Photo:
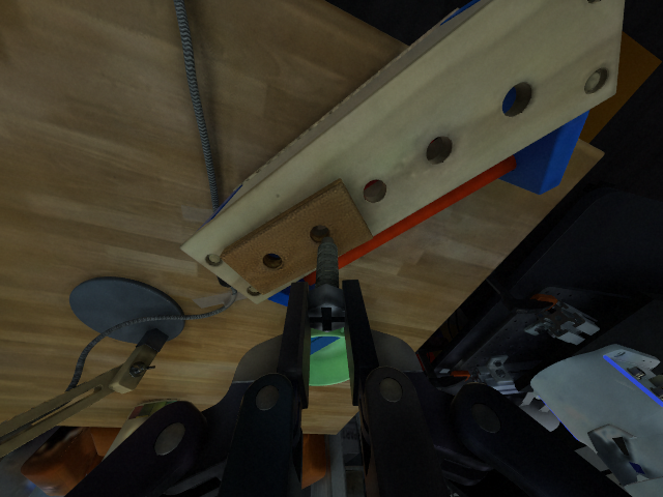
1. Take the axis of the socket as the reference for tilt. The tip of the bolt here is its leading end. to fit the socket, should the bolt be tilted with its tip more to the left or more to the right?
left

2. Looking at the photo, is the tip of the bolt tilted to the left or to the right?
To the right.

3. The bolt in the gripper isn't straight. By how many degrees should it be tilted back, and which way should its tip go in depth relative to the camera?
5°, tip away from the camera

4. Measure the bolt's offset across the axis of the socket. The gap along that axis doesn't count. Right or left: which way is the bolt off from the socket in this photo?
It's off to the right.
